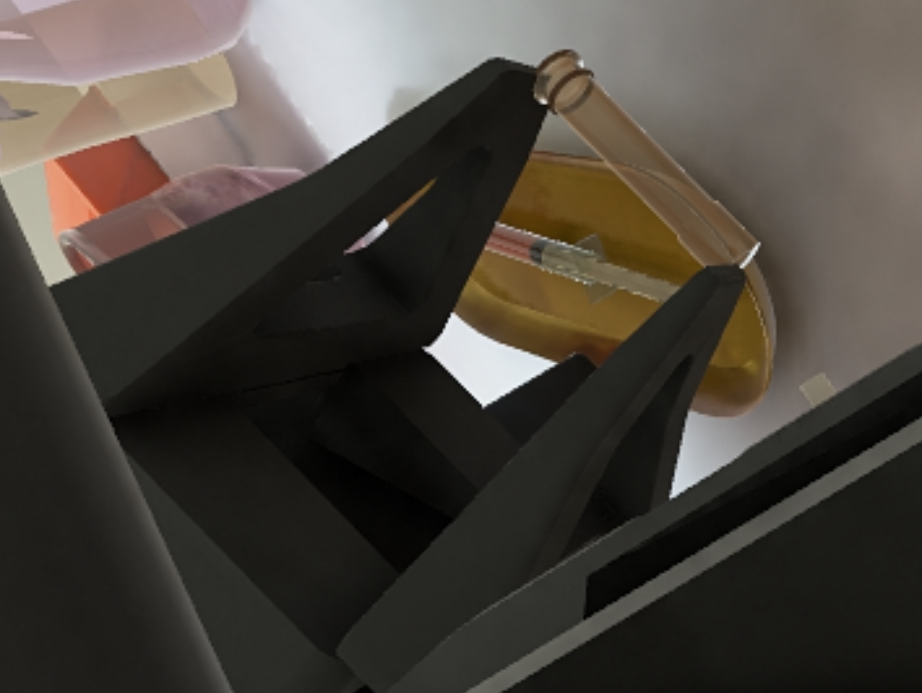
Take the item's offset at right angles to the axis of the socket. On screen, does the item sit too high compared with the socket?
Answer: No
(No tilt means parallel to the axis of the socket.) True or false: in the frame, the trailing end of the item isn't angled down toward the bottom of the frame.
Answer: False
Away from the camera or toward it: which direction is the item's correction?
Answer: Away from the camera.
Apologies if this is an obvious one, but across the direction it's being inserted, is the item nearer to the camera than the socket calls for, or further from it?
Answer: nearer
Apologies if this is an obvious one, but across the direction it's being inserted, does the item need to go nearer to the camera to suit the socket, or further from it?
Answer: further
